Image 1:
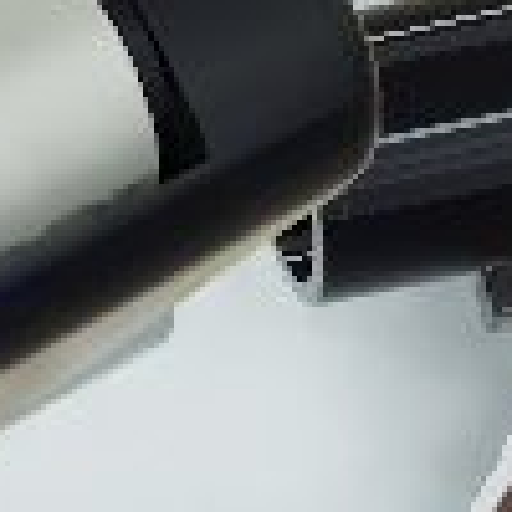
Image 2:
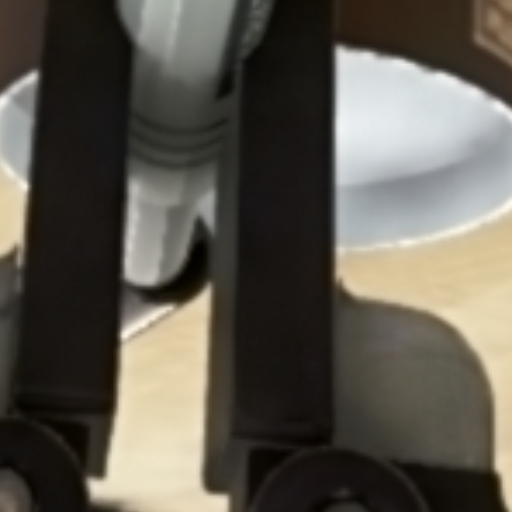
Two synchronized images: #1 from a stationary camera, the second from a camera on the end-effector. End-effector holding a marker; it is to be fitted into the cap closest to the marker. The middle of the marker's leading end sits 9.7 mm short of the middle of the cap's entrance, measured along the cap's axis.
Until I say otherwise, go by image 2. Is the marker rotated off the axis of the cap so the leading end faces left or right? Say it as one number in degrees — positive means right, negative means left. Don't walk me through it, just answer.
17.9
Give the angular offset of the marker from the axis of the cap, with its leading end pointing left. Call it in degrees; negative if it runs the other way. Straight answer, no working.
-17.9
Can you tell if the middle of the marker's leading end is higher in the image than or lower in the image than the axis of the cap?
lower
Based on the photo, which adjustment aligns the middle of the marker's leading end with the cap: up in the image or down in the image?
up
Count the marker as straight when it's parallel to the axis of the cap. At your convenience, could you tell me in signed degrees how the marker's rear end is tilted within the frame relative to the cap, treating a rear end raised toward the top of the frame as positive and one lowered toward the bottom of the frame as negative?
+3.7°
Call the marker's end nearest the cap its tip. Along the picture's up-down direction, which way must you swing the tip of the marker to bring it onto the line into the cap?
Upward
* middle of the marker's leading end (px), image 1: [116, 256]
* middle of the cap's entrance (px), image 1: [280, 171]
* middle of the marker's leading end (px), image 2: [145, 245]
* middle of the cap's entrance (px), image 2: [166, 248]
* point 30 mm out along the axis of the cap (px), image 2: [282, 164]
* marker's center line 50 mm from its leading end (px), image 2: [187, 27]
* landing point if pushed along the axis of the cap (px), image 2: [113, 269]
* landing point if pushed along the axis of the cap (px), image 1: [324, 211]
